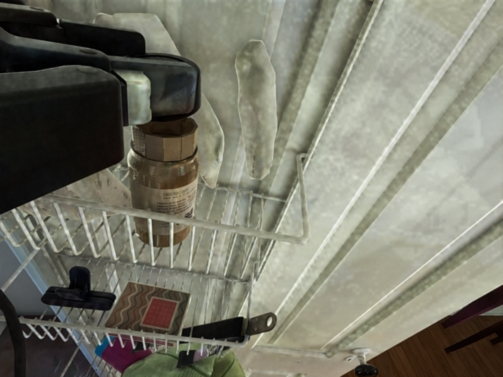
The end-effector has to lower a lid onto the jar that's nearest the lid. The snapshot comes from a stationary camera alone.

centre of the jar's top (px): (165, 122)
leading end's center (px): (161, 101)
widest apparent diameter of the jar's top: 67 px
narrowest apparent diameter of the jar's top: 28 px
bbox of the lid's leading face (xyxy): [118, 84, 201, 122]
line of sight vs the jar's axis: 65°
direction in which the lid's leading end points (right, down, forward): [-0.12, 0.68, 0.73]
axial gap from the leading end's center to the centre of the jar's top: 13 mm
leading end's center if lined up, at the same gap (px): (165, 100)
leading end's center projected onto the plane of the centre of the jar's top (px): (162, 123)
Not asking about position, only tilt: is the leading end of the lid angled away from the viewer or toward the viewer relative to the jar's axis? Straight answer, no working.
away
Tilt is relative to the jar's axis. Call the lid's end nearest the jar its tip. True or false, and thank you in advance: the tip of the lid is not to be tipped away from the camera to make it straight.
True
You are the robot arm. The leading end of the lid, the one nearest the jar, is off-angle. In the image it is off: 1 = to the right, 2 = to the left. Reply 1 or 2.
1
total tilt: 11°
